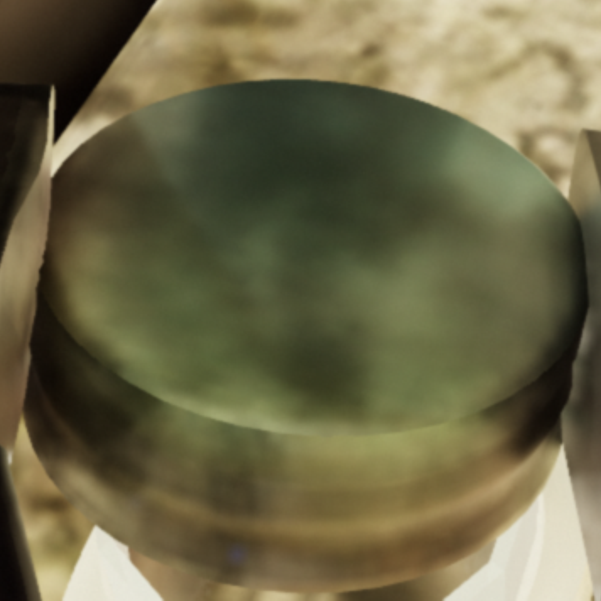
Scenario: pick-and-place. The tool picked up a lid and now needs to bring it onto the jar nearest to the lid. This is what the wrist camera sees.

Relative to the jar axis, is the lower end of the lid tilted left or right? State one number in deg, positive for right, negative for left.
-11
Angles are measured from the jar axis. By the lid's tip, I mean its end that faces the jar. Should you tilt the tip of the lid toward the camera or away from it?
away
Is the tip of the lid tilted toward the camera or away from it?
toward
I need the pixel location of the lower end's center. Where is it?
(294, 384)
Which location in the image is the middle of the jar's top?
(308, 454)
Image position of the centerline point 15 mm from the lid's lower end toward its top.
(309, 239)
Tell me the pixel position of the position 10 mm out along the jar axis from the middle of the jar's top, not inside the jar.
(298, 394)
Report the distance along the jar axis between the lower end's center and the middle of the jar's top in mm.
11.7 mm
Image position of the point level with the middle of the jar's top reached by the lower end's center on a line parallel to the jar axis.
(305, 455)
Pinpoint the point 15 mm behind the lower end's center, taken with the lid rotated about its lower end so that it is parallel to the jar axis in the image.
(277, 280)
